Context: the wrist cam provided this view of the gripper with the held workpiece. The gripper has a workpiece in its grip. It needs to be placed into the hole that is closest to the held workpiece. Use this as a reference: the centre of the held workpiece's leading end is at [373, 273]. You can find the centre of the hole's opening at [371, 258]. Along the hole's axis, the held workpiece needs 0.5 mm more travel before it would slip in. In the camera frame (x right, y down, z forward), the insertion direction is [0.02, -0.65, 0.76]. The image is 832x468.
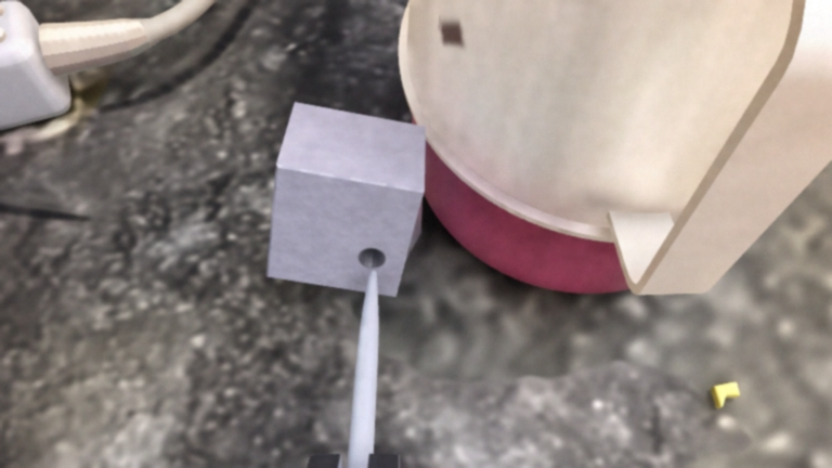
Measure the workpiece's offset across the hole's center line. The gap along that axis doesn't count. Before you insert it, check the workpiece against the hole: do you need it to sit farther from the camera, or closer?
Closer
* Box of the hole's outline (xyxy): [358, 248, 385, 267]
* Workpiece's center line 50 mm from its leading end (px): [363, 414]
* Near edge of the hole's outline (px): [372, 248]
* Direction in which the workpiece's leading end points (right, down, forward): [0.00, -0.68, 0.73]
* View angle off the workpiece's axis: 46°
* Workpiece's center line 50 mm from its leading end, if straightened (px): [360, 410]
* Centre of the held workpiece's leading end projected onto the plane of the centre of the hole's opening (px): [373, 272]
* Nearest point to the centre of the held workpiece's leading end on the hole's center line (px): [371, 259]

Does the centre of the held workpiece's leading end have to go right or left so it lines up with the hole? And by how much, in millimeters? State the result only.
Left, 0.8 mm

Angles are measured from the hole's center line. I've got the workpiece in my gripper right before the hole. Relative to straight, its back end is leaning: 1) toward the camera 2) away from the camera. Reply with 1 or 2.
2

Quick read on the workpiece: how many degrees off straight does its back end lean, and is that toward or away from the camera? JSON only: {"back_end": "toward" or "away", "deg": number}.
{"back_end": "away", "deg": 2}
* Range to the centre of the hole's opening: 21.0 cm

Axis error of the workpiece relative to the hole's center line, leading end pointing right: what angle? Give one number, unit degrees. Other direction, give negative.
-1
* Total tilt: 2°
